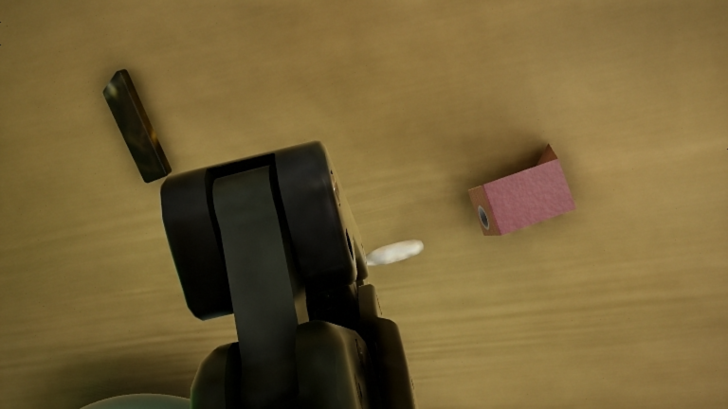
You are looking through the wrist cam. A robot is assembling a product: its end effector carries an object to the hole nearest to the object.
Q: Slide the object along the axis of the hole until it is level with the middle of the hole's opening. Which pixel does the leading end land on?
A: x=492, y=220

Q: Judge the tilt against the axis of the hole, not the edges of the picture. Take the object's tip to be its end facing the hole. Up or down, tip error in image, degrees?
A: Down 4°

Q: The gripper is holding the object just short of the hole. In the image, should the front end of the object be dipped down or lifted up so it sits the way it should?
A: up

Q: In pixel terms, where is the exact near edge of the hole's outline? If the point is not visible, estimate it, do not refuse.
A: x=486, y=216

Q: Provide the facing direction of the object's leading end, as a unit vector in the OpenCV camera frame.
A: [0.96, -0.27, 0.05]

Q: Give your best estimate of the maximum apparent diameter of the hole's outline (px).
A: 21 px

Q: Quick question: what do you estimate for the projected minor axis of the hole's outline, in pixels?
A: 6 px

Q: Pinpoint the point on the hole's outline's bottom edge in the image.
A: x=487, y=227

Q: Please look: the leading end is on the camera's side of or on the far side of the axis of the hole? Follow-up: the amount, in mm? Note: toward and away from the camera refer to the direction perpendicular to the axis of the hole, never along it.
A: Camera's side, 9.6 mm

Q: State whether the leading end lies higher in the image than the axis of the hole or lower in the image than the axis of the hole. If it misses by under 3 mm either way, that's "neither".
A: neither

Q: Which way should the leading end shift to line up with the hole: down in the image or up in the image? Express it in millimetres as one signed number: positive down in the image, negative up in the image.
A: -1.9

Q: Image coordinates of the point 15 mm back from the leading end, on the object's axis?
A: x=381, y=256

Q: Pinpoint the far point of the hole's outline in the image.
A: x=480, y=218

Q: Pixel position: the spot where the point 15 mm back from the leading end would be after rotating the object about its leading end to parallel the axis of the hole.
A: x=382, y=259

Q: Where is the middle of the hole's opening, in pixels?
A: x=483, y=217

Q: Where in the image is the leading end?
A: x=423, y=244

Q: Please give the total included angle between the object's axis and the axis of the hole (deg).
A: 4°
